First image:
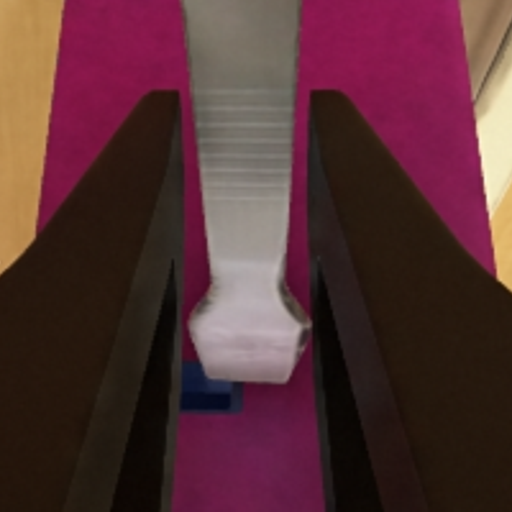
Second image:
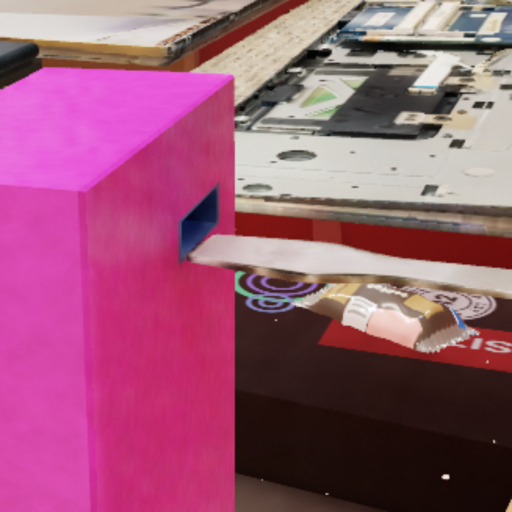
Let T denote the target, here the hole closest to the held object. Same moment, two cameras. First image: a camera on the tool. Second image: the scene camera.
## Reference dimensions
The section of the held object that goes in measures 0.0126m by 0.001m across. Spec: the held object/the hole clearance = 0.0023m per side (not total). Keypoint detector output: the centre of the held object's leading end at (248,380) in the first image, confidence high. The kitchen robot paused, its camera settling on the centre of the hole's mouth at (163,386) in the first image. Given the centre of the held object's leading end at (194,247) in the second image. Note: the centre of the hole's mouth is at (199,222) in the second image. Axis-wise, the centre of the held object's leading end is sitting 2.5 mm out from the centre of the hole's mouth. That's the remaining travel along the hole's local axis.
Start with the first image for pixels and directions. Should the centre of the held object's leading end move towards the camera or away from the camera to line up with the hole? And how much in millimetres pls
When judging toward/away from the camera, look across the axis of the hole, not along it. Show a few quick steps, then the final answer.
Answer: The first image: leading end at (248,380), hole at (163,386)
The second image: leading end at (194,247), hole at (199,222)
Let g be the gap along the axis, d the offset away from the first image's camera, and s the offset to the right in the first image
s ≈ 10.6 mm
In the first image it looks -1.3 mm out along the axis: 0.35 g + 0.93 d - 0.09 s = -1.3
In the second image it looks -0.4 mm out along the axis: 0.96 g + 0.13 d - 0.25 s = -0.4
Solving: g = 2.5 mm, d = -1.3 mm
Answer: Away, 1.3 mm
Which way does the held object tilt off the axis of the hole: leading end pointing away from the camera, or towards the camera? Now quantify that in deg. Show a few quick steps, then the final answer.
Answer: If it were straight, the held object would be seen about 20° from end-on
It's seen about 21° from end-on
Its back end leans 21 - 20 = 1° away from the camera, so its leading end points towards the camera
Answer: Towards, 1 degree
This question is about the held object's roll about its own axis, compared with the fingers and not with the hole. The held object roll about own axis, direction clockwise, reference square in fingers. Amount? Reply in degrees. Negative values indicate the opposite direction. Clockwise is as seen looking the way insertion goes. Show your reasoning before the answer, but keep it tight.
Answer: Across its leading end, its midline runs from (208,379) to (288,381)
Square in the fingers, that would run from (208,380) to (288,380)
So it's rolled about 1° clockwise
Answer: 1
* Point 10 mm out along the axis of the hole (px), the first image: (157,355)
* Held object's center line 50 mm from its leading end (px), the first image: (243,175)
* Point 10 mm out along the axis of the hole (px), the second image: (268,228)
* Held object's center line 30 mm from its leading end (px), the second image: (423,273)
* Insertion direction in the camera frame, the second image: [-0.88, -0.08, 0.46]
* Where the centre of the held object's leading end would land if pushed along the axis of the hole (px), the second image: (176,245)
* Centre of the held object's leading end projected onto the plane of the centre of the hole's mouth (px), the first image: (248,387)
